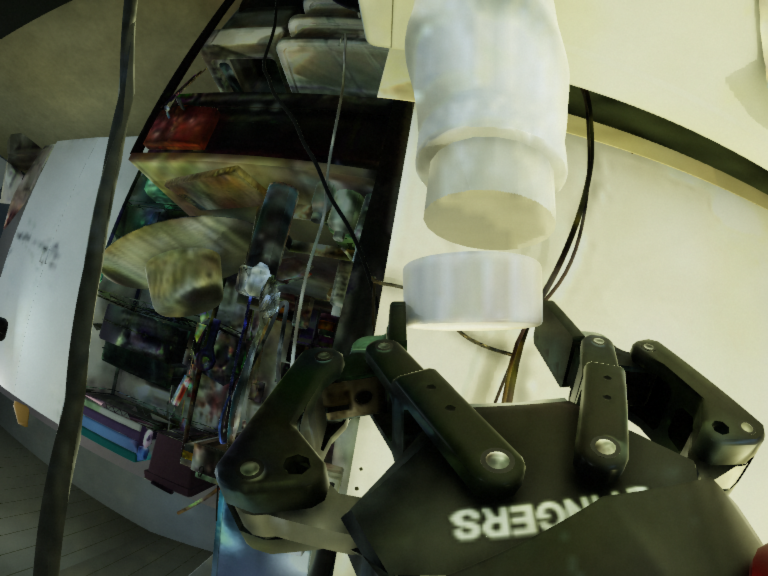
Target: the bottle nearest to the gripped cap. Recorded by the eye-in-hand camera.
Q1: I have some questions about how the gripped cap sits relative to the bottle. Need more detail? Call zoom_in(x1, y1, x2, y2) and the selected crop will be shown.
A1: zoom_in(340, 120, 580, 360)
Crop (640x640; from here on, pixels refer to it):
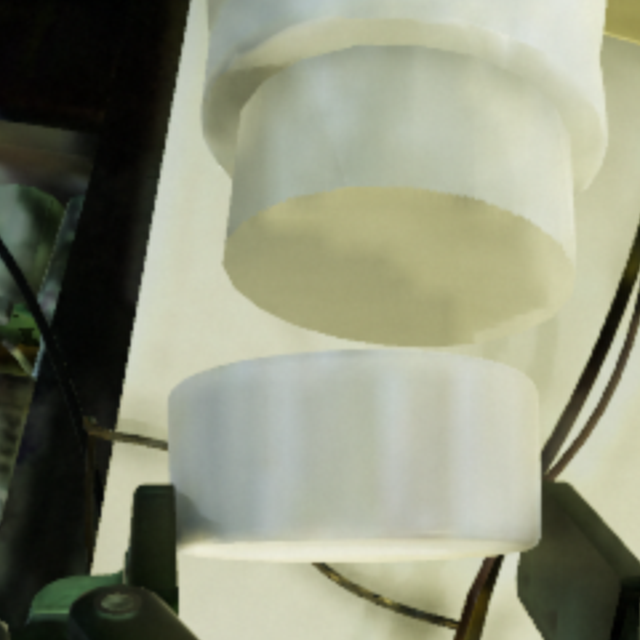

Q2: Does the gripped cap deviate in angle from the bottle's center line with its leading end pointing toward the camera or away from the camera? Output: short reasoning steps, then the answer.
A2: Leading end at (352, 392)
20 mm back along its center line: (354, 512)
If it were straight, that would be at (341, 509)
The difference has a component of 3.5 px away from the camera
At about 1.38 px/mm, that's 3.5 / 1.38 = 2.5 mm
Its back end leans asin(2.5 / 20) = 7° that way, so its leading end points toward the camera
So: toward

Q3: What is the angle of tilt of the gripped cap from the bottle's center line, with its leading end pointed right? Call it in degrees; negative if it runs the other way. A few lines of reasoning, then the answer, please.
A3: Leading end at (352, 392)
20 mm back along its center line: (354, 512)
If it were straight, that would be at (341, 509)
The difference has a component of 13.5 px right
At about 6.12 px/mm, that's 13.5 / 6.12 = 2.2 mm
Its back end leans asin(2.2 / 20) = 6° that way, so its leading end points left
So: -6

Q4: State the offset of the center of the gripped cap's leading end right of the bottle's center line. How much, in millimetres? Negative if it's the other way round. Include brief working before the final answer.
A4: Leading end at (352, 392), bottle at (399, 279)
Gap along the axis ≈ 13.2 mm
Pushed straight on, it lands at (357, 320)
Its miss has a component of 38.8 px left
Scale that way ≈ 6.09 px/mm
Offset = 38.8 / 6.09 = 6.4 mm
So: -6.4

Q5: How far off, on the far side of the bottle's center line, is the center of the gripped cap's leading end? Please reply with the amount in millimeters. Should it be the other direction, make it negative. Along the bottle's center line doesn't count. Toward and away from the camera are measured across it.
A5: 17.0

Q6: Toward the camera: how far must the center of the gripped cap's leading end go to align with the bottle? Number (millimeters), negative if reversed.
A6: 17.0

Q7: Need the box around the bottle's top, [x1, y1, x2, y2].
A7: [222, 186, 575, 347]

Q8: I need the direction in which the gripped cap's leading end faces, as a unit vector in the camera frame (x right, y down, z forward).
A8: [0.01, -0.99, 0.16]

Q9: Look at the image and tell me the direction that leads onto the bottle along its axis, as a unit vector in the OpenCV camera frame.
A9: [0.15, -0.95, 0.26]

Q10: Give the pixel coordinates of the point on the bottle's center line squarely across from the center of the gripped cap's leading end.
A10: (394, 358)

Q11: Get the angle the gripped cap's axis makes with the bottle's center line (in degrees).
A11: 10°
